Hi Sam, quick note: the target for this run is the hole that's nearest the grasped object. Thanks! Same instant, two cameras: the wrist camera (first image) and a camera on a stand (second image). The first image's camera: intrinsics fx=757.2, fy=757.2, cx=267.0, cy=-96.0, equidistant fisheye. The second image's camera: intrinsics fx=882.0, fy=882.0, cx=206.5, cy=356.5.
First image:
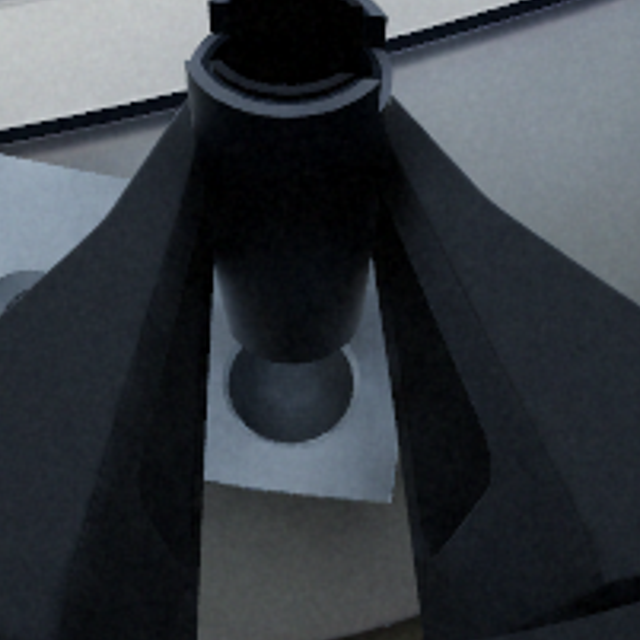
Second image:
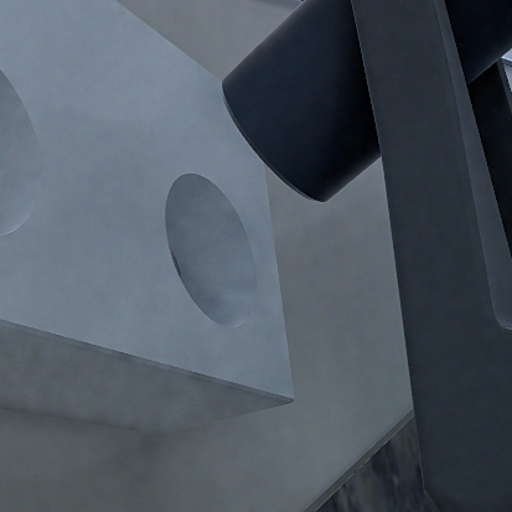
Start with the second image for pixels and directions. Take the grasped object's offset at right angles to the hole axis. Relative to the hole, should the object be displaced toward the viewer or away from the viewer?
Toward the viewer
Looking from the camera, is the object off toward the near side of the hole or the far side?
Far side
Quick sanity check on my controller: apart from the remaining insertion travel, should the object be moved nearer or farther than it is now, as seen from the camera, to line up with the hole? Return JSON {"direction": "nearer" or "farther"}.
{"direction": "nearer"}
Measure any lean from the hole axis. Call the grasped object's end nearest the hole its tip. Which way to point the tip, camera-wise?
Away from the camera.
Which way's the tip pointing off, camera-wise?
Toward the camera.
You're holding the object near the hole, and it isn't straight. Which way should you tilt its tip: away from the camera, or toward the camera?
away
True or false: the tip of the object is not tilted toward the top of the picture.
True
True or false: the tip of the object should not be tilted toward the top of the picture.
False
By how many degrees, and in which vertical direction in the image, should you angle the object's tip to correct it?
19° up
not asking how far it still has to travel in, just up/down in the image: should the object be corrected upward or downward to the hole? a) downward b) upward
a
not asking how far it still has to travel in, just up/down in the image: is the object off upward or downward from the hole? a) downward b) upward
b
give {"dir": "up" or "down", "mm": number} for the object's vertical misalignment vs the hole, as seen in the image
{"dir": "up", "mm": 11.7}
